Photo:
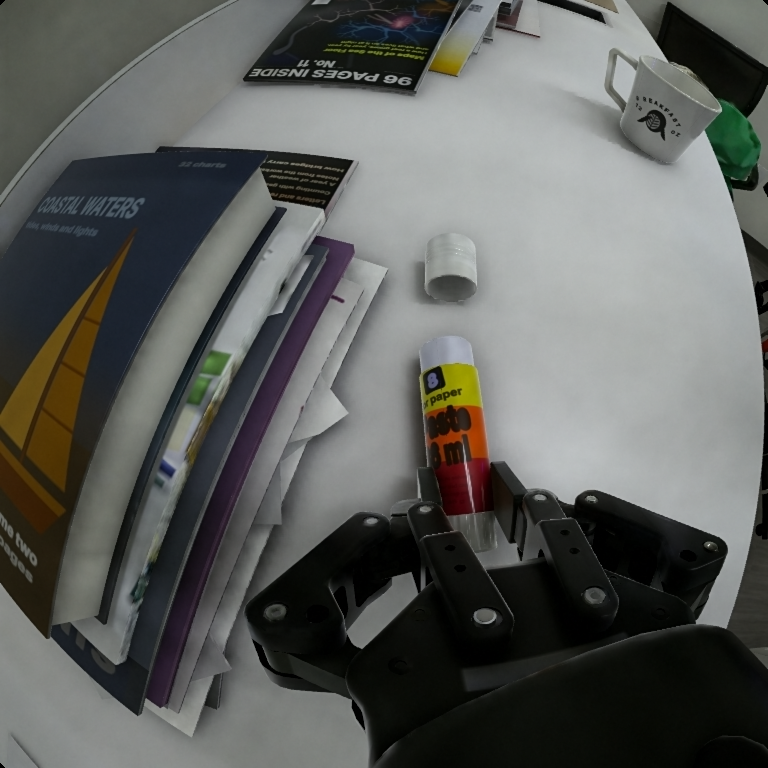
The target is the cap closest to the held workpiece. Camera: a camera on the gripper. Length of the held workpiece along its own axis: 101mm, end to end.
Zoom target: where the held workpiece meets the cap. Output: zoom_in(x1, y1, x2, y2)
zoom_in(250, 150, 610, 510)
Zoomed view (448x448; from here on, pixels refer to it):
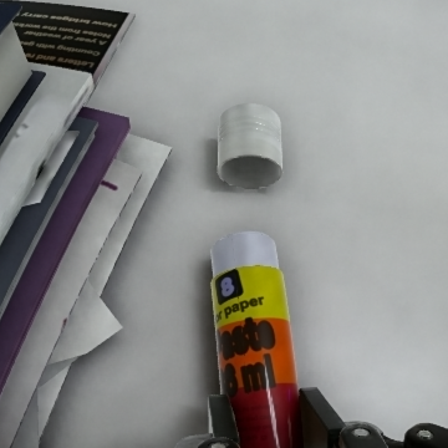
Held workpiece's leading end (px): (242, 243)
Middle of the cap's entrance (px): (250, 172)
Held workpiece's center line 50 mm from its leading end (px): (256, 363)
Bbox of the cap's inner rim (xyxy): [219, 155, 280, 188]
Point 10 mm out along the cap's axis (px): (250, 192)
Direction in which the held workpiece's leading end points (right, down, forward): [-0.06, -0.94, 0.33]
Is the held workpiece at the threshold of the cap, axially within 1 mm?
No
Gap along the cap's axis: 34.0 mm
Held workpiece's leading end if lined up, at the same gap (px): (249, 243)
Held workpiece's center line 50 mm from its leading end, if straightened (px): (238, 364)
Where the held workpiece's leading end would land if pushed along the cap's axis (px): (243, 173)
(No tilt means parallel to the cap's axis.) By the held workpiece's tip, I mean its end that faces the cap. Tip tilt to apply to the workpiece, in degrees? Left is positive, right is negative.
-8°
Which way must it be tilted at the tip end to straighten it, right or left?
right
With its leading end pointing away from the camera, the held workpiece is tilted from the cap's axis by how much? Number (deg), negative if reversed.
1
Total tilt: 8°
